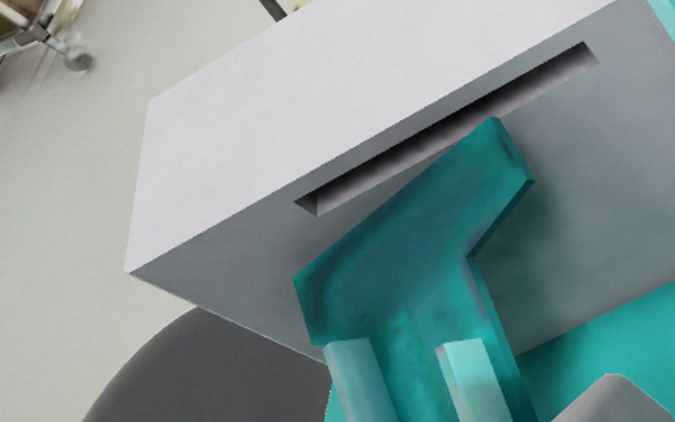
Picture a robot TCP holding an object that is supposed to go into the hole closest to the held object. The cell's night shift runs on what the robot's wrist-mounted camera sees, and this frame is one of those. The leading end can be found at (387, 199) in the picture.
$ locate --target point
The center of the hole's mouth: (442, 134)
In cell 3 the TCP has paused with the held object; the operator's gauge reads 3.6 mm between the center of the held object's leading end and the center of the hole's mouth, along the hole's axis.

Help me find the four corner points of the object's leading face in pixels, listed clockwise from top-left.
(292, 277), (486, 108), (495, 110), (301, 277)

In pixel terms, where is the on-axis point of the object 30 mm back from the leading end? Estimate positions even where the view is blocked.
(459, 387)

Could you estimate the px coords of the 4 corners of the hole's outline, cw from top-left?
(292, 201), (583, 40), (600, 62), (317, 217)

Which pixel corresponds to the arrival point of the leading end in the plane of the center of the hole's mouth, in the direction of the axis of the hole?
(385, 181)

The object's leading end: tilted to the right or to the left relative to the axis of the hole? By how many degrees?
Left, 13°

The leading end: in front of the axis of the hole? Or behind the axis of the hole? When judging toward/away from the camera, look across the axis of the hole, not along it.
Behind

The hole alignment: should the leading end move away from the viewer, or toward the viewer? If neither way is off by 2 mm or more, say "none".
Toward

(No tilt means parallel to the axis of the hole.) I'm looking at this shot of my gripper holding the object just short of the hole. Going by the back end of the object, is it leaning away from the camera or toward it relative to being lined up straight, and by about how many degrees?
Away from the camera, 12°

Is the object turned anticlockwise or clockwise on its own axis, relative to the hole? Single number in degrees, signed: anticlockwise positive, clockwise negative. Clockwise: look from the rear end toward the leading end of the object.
15

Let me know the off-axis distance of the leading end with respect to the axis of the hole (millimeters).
13.2 mm
